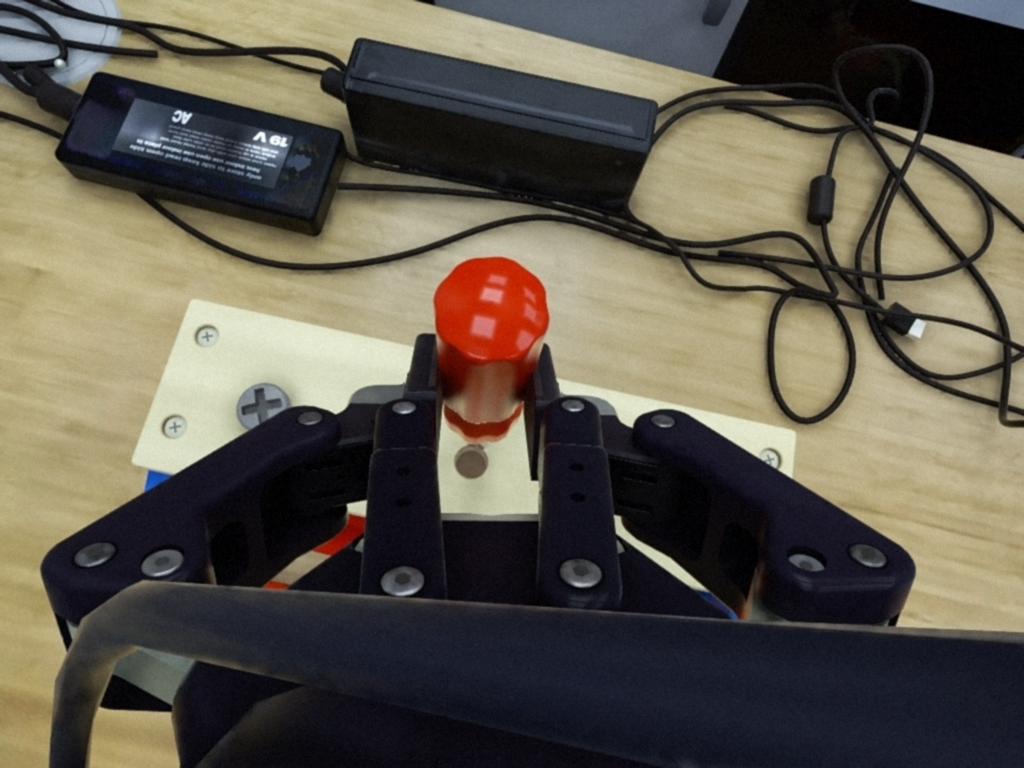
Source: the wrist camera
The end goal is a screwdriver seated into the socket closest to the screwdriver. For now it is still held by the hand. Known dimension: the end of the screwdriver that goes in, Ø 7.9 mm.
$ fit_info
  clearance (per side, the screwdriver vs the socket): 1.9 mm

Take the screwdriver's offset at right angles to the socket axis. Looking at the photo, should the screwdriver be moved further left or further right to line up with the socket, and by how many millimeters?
Further left, 2.5 mm

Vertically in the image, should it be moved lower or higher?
Lower

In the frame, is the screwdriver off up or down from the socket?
up
